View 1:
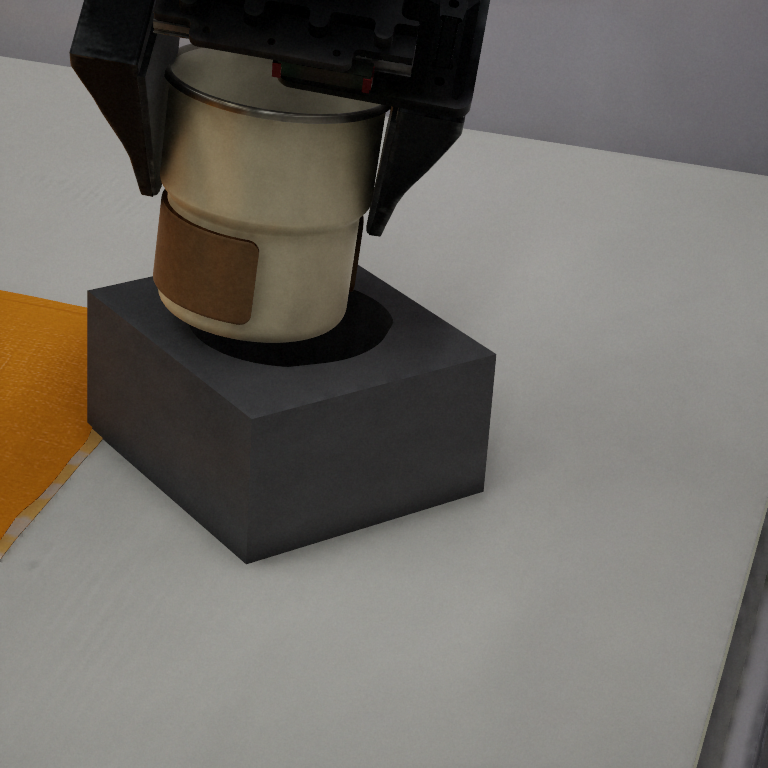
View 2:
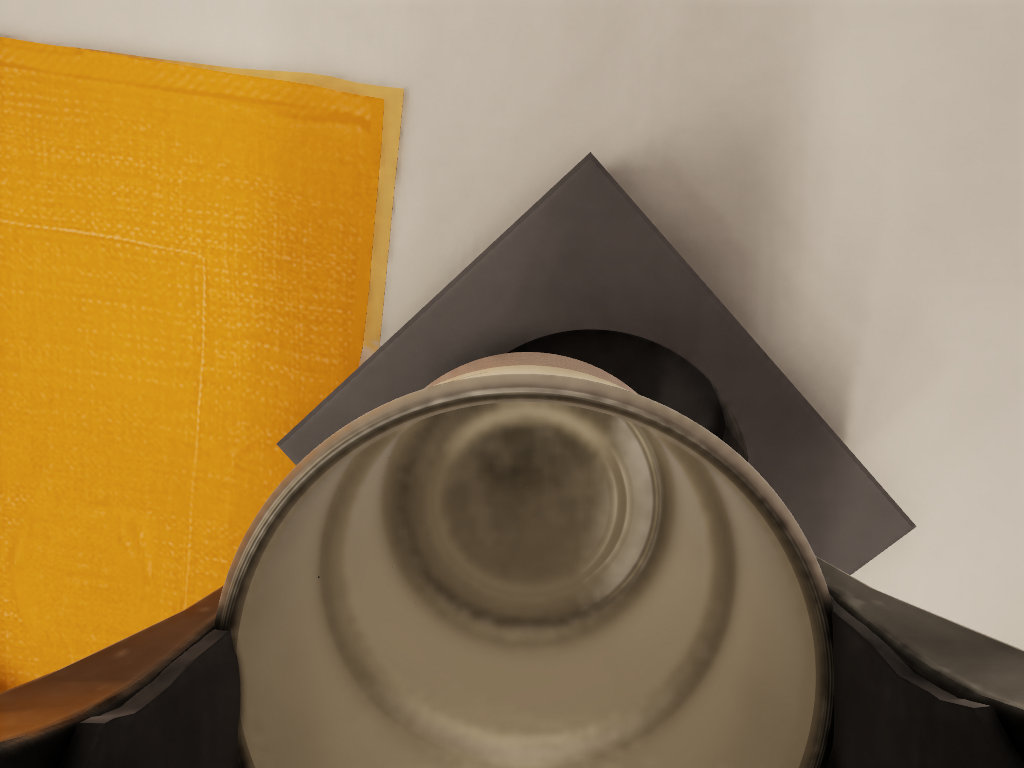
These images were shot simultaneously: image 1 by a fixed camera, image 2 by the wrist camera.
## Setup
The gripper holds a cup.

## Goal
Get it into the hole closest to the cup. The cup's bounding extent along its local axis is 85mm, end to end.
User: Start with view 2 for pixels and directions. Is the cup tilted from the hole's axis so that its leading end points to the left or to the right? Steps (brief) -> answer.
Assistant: Leading end at (527, 501)
50 mm back along its center line: (525, 585)
If it were straight, that would be at (501, 596)
The difference has a component of 22.2 px to the right
At about 6.04 px/mm, that's 22.2 / 6.04 = 3.7 mm
Its back end leans asin(3.7 / 50) = 4° that way, so its leading end points to the left
Answer: left
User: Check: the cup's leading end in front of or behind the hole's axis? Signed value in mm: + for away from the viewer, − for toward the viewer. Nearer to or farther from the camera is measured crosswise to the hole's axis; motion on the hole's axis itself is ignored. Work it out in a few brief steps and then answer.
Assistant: View 2: leading end at (527, 501), hole at (590, 485)
View 1: leading end at (250, 307), hole at (291, 320)
Let g be the gap along the axis, d the offset away from view 2's camera, and s the offset to the right in view 2
s ≈ -13.5 mm
In view 2 it looks 4.2 mm out along the axis: 0.3 g + 0.95 d + 0.12 s = 4.2
In view 1 it looks 3.9 mm out along the axis: 0.9 g - 0.41 d - 0.12 s = 3.9
Solving: g = 4.7 mm, d = 4.7 mm
Answer: +4.7
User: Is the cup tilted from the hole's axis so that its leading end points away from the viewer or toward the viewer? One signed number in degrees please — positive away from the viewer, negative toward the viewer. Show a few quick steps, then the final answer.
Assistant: Leading end at (527, 501)
50 mm back along its center line: (525, 585)
If it were straight, that would be at (501, 596)
The difference has a component of 14.4 px toward the viewer
At about 5.65 px/mm, that's 14.4 / 5.65 = 2.5 mm
Its back end leans asin(2.5 / 50) = 3° that way, so its leading end points away from the viewer
Answer: +3
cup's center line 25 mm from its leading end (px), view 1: (259, 241)
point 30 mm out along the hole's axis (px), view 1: (294, 241)
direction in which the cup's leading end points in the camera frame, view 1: [-0.14, 0.89, 0.42]
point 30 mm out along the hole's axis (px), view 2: (588, 531)
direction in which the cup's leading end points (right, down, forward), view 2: [0.02, -0.14, 0.99]
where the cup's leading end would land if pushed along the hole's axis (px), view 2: (529, 495)
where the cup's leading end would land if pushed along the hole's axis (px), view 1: (250, 319)
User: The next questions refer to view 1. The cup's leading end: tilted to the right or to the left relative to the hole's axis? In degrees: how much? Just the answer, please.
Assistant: 5° left
